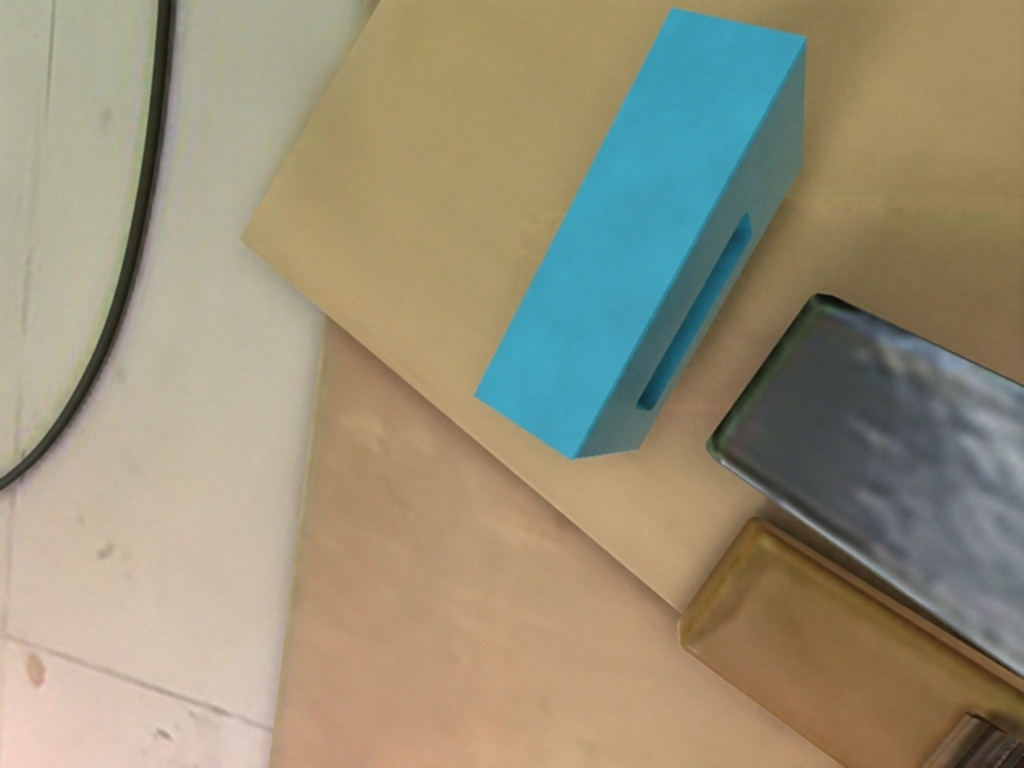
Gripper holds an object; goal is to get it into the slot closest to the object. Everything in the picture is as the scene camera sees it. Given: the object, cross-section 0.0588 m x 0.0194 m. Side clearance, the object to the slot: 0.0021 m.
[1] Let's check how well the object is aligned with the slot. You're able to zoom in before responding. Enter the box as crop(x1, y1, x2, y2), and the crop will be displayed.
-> crop(394, 10, 1024, 640)
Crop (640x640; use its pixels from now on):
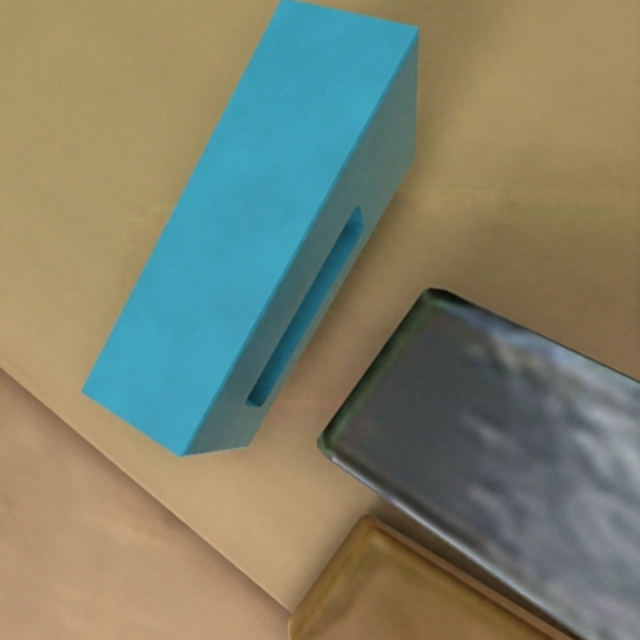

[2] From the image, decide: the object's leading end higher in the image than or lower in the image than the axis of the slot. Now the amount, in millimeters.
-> 6.5 mm lower
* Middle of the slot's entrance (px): (305, 314)
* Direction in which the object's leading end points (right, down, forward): [-0.67, -0.54, 0.51]

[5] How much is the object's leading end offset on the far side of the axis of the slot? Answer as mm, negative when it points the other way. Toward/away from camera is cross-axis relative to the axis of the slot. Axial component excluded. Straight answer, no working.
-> +17.7

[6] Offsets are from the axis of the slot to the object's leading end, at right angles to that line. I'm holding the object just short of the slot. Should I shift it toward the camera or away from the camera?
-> I should shift it toward the camera.
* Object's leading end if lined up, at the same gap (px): (378, 348)

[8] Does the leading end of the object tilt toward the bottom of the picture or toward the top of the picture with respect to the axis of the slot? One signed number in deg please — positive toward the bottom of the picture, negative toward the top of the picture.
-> -4

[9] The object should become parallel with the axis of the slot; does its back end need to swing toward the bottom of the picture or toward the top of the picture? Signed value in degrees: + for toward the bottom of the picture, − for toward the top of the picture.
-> -4
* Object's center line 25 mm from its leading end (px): (450, 416)
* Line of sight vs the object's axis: 78 degrees

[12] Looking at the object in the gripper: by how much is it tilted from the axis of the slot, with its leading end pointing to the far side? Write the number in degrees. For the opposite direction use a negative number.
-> +7

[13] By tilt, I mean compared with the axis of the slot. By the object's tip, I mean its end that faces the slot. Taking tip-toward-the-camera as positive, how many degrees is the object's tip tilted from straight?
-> -7 degrees
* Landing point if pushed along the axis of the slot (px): (306, 338)
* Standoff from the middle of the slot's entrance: 22.5 mm
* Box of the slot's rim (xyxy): [243, 201, 364, 407]
